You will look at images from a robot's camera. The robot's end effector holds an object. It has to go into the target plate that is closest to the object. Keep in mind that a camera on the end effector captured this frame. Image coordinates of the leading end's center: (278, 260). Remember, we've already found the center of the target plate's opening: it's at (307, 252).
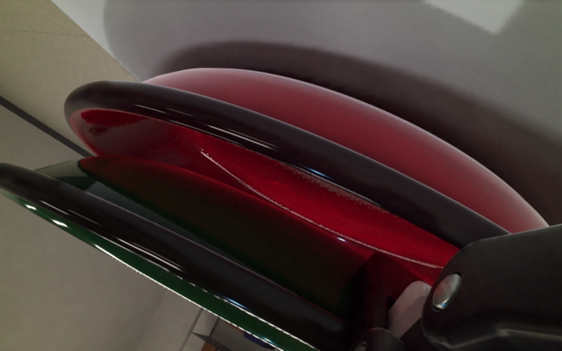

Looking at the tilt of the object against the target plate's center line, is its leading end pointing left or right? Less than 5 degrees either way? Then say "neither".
neither
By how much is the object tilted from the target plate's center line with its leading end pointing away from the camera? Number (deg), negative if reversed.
5
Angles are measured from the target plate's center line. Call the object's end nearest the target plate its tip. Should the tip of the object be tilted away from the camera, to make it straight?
No
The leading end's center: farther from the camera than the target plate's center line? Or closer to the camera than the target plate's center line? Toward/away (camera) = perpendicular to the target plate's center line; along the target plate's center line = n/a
closer
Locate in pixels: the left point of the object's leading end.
(124, 180)
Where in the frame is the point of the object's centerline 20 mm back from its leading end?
(258, 301)
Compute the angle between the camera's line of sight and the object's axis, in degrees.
80
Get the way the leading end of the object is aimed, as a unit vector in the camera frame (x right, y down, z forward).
[0.45, -0.83, 0.34]
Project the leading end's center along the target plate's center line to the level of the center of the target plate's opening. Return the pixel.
(288, 239)
